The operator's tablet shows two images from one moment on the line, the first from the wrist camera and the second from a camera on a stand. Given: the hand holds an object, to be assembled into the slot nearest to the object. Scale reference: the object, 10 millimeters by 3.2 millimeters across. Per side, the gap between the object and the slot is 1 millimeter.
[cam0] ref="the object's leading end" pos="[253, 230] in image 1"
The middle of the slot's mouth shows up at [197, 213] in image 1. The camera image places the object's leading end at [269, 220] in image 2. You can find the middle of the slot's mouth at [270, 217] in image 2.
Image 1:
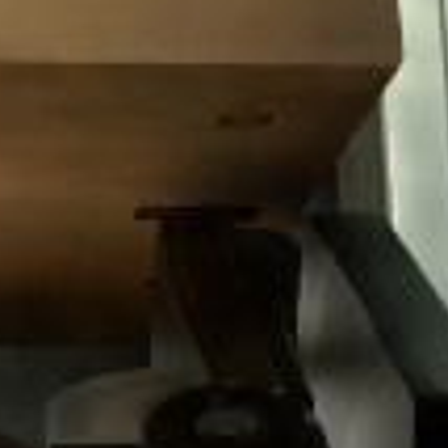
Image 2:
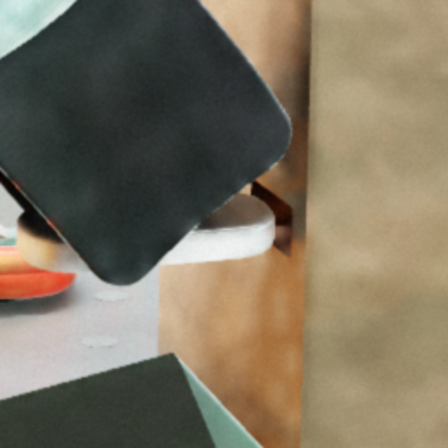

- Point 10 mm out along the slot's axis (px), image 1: [202, 317]
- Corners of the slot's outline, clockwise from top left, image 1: [138, 205], [264, 206], [255, 221], [132, 220]
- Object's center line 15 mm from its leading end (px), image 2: [114, 233]
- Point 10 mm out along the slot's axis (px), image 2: [171, 224]
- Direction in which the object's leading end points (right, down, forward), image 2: [0.94, -0.08, 0.34]
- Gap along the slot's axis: 2.0 mm
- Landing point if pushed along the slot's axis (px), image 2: [288, 219]
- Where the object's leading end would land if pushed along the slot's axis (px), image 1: [252, 210]
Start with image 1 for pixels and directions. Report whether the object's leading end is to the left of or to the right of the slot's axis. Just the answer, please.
Right
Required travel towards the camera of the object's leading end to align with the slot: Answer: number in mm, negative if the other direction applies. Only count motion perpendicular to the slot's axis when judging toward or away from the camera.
-0.3
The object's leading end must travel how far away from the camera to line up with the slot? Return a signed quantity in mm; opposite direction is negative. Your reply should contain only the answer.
0.3
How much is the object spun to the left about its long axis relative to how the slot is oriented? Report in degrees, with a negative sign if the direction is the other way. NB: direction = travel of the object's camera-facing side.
-7
